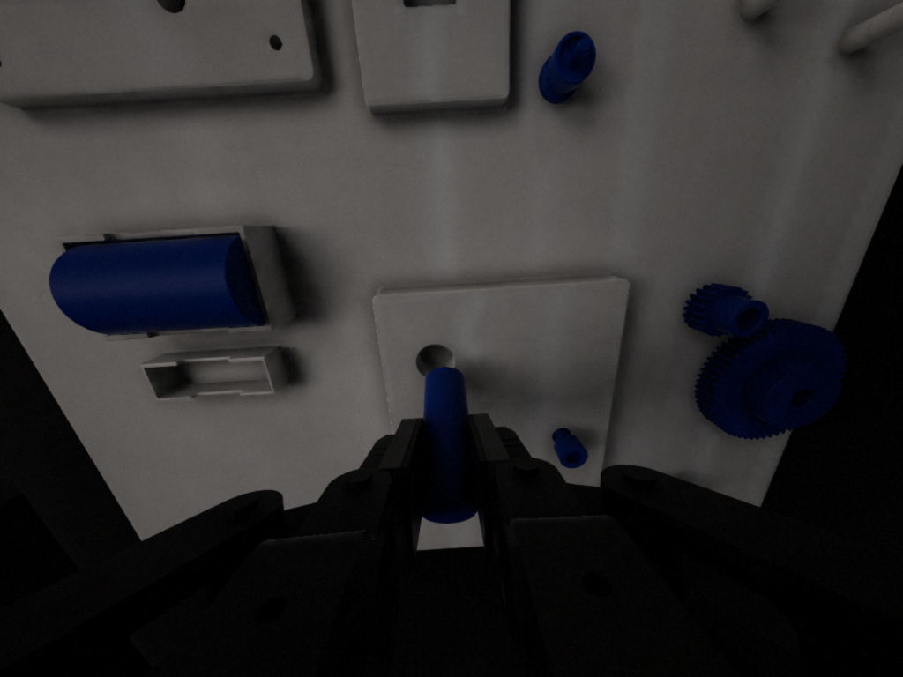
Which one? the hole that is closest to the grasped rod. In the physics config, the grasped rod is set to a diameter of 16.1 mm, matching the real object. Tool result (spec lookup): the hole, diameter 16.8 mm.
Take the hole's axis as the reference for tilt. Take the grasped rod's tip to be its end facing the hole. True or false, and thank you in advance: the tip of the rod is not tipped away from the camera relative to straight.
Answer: True
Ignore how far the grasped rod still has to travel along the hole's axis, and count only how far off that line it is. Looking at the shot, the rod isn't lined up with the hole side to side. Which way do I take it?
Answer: Left
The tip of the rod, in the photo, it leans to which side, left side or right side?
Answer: left
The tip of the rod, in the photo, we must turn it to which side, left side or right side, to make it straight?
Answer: right
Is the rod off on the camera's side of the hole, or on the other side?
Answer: the other side
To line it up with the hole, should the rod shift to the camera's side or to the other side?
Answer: the camera's side
